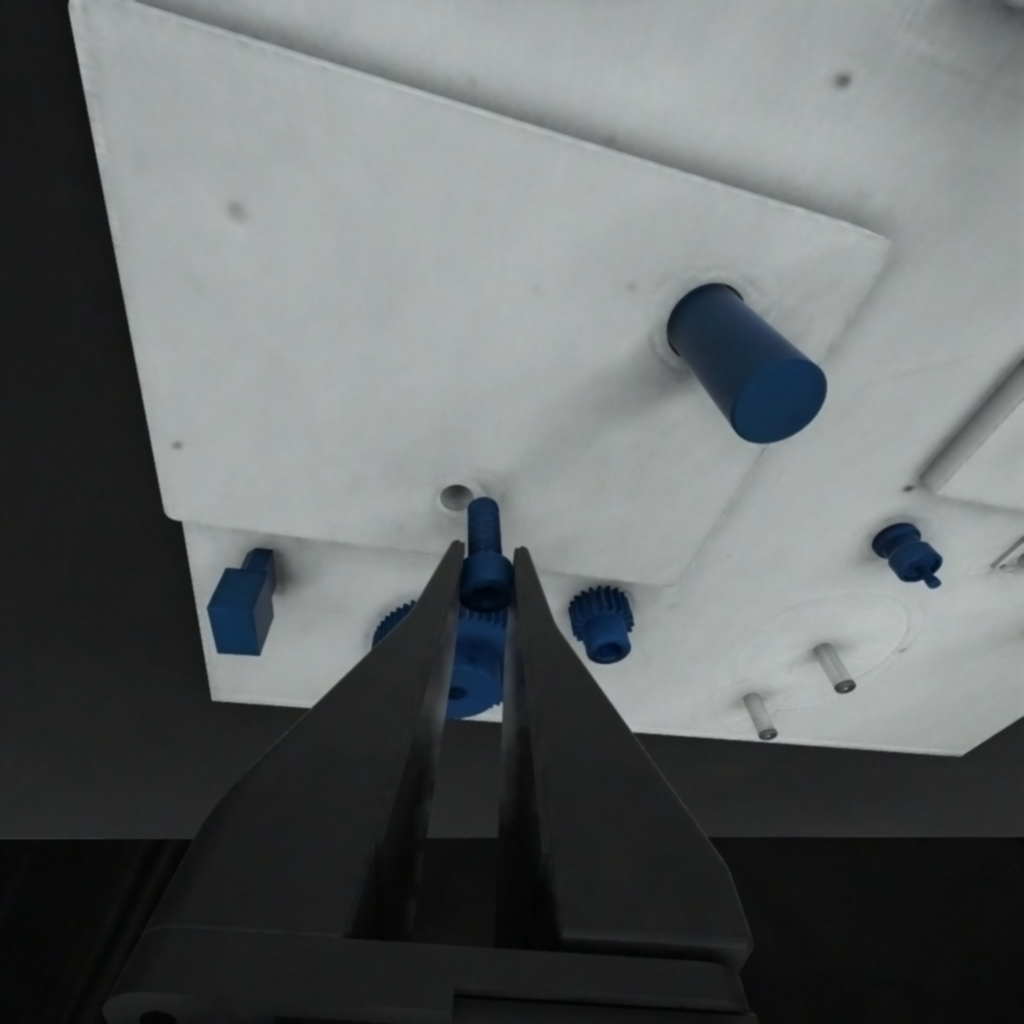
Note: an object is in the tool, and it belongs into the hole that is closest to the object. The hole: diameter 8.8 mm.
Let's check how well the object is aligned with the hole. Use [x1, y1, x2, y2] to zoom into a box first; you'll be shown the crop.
[390, 460, 560, 630]
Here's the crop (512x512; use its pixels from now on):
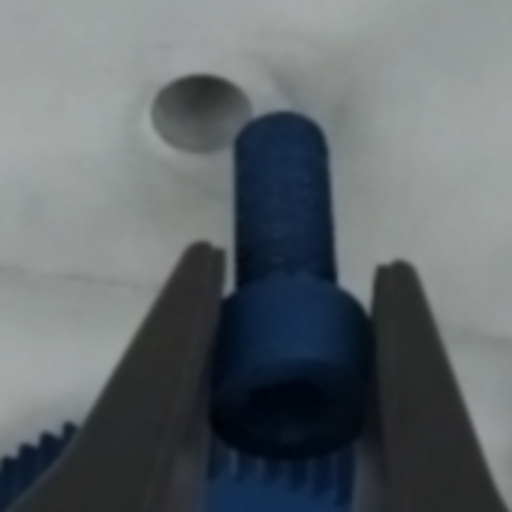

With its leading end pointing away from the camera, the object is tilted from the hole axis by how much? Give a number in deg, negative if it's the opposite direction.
-4.4

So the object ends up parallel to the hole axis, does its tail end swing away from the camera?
no

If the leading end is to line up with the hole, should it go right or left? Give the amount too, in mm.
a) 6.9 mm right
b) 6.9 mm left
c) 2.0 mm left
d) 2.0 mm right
b

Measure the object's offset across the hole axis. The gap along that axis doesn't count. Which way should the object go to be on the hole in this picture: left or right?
left

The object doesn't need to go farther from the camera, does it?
Yes, it does.

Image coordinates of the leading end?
(280,146)

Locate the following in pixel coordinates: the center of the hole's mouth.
(202,116)

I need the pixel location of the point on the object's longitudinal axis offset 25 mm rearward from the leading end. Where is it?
(290,377)

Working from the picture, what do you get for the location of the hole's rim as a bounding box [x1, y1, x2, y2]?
[151, 76, 251, 154]

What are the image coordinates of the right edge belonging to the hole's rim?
(252,116)

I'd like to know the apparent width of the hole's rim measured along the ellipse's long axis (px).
100 px

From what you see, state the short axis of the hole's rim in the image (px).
78 px

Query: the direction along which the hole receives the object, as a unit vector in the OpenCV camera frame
[-0.06, -0.64, 0.77]

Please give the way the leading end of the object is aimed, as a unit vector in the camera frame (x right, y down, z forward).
[-0.07, -0.69, 0.72]

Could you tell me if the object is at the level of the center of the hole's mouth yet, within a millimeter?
no

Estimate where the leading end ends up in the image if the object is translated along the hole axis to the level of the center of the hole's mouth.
(279,98)
